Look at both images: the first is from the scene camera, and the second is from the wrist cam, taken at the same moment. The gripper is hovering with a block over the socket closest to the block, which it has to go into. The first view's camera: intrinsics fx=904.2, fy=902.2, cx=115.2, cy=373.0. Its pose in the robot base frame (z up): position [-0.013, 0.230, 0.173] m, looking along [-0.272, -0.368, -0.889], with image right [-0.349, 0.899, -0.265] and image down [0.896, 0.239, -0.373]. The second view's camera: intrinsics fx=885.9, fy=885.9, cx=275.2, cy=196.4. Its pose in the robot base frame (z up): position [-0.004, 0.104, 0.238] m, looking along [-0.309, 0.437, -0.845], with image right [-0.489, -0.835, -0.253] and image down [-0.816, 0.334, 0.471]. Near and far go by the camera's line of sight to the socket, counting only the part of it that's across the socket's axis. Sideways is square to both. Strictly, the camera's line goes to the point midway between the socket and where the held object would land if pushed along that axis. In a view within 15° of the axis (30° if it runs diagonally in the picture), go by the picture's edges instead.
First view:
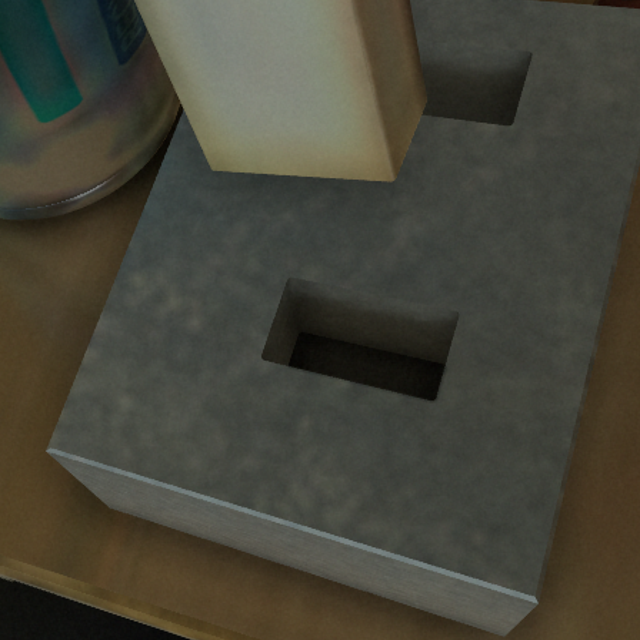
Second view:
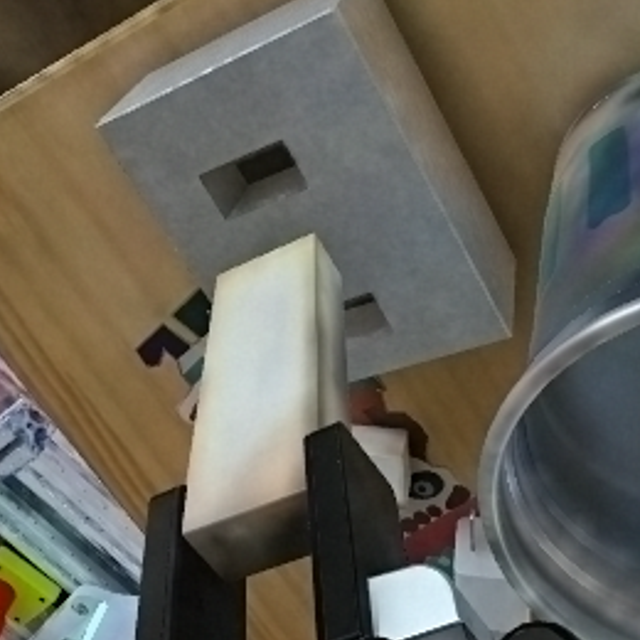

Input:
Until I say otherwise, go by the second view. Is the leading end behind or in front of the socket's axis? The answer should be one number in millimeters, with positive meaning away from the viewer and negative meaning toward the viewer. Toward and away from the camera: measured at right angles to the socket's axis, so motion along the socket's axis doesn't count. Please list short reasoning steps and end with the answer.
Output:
The second view: leading end at (279, 275), socket at (253, 181)
The first view: leading end at (315, 137), socket at (358, 336)
Let g be the gap along the axis, d the offset away from the second view's camera, and s the offset to the right in the second view
s ≈ 16.7 mm
In the second view it looks 15.9 mm out along the axis: 0.53 g + 0.84 d - 0.06 s = 15.9
In the first view it looks -3.9 mm across the axis (right is positive): 0.96 d - 0.29 s = -3.9
Solving: g = 30.3 mm, d = 1.0 mm
Answer: +1.0
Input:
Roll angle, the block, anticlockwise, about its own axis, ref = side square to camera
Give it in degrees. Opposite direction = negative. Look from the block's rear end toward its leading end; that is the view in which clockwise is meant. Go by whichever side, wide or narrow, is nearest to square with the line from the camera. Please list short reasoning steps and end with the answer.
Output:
Across its leading end, its midline runs from (231, 296) to (328, 254)
Square to the camera, that would run from (223, 273) to (334, 278)
So it's rolled about 30° anticlockwise
Answer: +30
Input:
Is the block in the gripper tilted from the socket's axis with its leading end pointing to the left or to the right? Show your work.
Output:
Leading end at (279, 275)
50 mm back along its center line: (272, 426)
If it were straight, that would be at (213, 420)
The difference has a component of 55.1 px to the right
At about 5.32 px/mm, that's 55.1 / 5.32 = 10.4 mm
Its rear end leans asin(10.4 / 50) = 12° that way, so its leading end points to the left
Answer: left
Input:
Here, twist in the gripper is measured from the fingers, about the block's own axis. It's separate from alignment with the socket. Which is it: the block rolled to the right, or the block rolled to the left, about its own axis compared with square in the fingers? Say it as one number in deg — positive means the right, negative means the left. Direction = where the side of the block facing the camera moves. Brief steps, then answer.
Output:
Across its leading end, its midline runs from (231, 296) to (328, 254)
Square in the fingers, that would run from (231, 297) to (328, 253)
So it's rolled about 1° to the right
Answer: +1
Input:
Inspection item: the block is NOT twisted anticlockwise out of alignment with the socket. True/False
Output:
True
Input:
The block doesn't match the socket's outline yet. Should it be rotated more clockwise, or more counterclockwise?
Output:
It should be rotated more counterclockwise.
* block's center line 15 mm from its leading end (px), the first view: (288, 50)
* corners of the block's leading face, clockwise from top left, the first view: (247, 97), (429, 100), (395, 184), (210, 172)
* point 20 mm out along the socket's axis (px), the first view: (354, 276)
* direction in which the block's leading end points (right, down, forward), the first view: [0.39, 0.51, 0.76]
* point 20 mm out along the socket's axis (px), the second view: (230, 219)
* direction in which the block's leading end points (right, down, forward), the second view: [0.03, -0.49, 0.87]
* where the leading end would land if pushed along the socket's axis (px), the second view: (307, 214)
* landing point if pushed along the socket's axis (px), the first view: (328, 247)
